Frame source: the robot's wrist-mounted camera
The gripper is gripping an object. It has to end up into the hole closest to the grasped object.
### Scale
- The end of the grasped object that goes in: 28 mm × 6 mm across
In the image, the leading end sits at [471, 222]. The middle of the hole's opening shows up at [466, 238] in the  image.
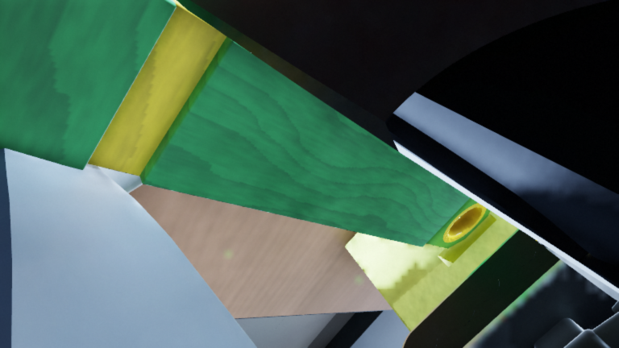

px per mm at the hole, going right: 2.4
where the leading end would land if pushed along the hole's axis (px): [473, 224]
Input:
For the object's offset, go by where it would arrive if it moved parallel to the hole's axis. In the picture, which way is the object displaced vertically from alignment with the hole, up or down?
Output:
Up
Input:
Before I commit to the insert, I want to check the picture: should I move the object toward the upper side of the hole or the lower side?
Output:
Move it toward the lower side in the picture.
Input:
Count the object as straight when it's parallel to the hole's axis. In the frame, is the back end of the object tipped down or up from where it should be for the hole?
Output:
down
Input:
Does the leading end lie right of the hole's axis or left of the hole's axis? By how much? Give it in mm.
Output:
right, 4.0 mm
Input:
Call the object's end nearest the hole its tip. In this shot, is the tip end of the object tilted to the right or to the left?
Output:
It's tilted to the right.
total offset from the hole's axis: 6.8 mm
